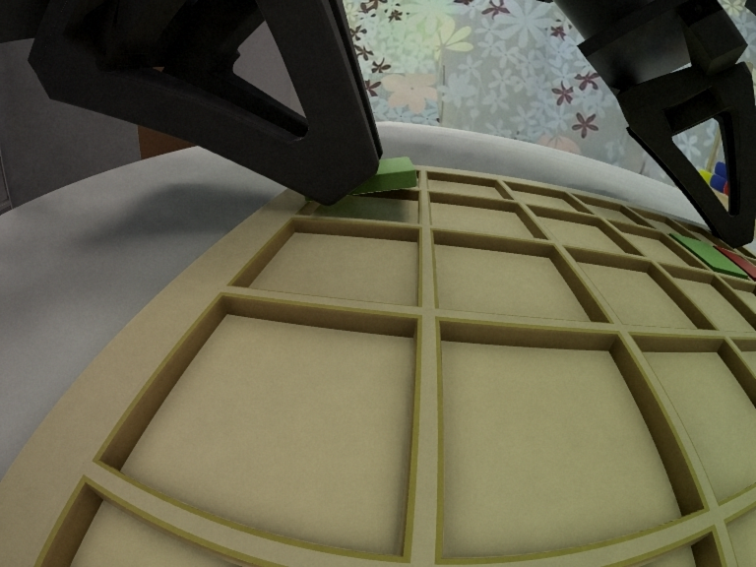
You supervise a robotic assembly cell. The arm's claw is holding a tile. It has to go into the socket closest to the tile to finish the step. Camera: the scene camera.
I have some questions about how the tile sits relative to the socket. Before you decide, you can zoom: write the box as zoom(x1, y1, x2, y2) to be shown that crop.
zoom(250, 50, 490, 290)
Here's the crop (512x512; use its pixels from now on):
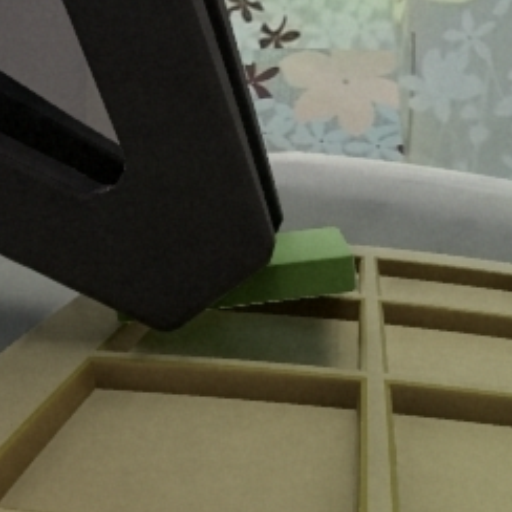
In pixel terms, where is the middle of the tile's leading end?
(242, 283)
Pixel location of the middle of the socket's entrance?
(248, 318)
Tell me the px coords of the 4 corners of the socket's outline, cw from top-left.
(101, 349), (168, 285), (361, 298), (361, 368)
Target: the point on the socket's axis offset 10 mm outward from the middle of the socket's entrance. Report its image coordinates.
(251, 233)
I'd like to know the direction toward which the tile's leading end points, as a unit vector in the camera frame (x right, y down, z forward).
[0.13, 0.87, 0.47]
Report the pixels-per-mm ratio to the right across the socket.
8.8
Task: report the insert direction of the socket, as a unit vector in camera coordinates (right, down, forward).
[-0.04, 0.85, 0.52]
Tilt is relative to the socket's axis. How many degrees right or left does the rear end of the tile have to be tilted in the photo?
10° right.
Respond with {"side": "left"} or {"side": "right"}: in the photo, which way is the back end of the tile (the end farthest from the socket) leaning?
{"side": "left"}
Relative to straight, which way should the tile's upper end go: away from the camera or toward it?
Its upper end should go toward the camera.
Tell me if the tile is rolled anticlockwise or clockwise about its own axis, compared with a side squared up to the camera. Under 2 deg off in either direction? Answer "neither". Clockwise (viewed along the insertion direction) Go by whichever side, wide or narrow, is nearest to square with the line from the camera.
Clockwise
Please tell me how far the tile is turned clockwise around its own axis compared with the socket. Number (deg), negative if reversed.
-5
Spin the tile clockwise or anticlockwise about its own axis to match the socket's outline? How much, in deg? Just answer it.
Clockwise, 5 deg
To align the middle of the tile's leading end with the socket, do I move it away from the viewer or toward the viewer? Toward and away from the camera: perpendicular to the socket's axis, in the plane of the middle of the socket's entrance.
Toward
